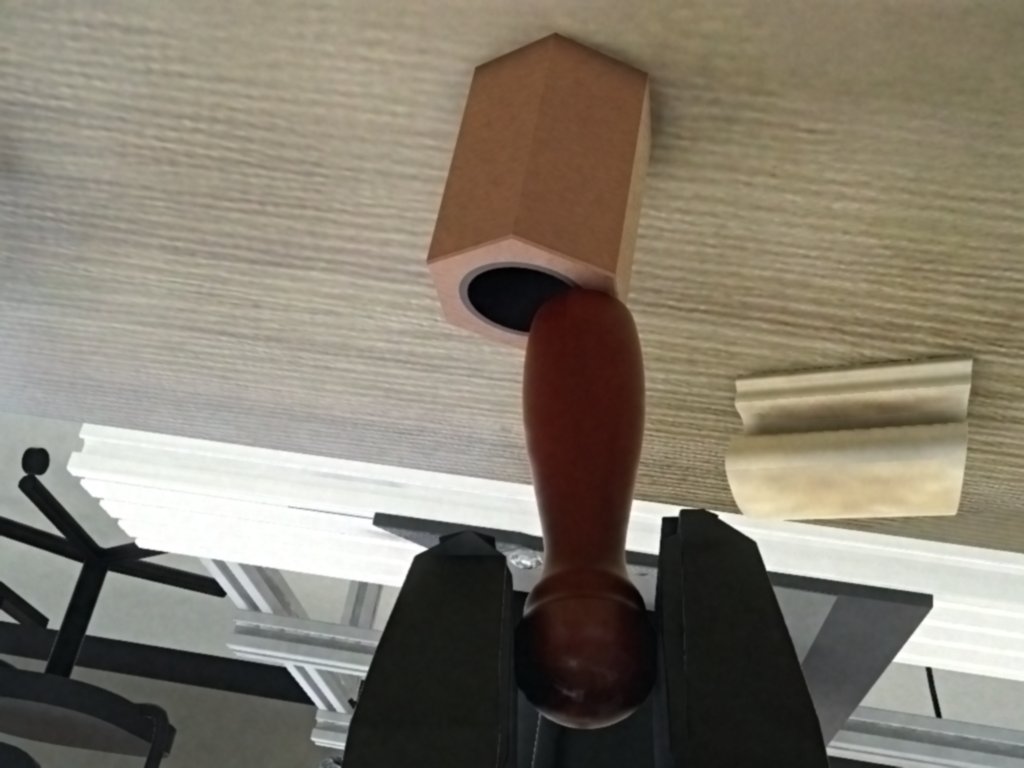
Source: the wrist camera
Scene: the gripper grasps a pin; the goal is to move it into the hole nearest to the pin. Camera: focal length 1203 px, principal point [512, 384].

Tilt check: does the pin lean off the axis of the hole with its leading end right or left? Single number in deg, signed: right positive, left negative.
-6
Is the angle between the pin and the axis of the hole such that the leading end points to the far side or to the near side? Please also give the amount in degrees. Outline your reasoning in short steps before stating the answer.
If it were straight, the pin would be seen about 59° from end-on
It's seen about 39° from end-on
Its back end leans 59 - 39 = 20° to the near side, so its leading end points to the far side
=> Far side, 20 deg
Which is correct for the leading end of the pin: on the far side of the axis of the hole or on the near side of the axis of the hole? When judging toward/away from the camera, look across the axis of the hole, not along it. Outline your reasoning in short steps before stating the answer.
Leading end at [583, 327], hole at [525, 301]
Gap along the axis ≈ 3.8 mm
Pushed straight in, it lands at [586, 308]
Its miss has a component of 4.7 px to the near side
Scale that way ≈ 3.24 px/mm
Offset = 4.7 / 3.24 = 1.5 mm
=> Near side
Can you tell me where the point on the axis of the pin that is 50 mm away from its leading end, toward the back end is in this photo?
[584, 567]
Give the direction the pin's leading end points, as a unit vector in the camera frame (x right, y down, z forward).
[0.04, -0.66, 0.75]
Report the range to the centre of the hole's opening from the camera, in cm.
19.9 cm
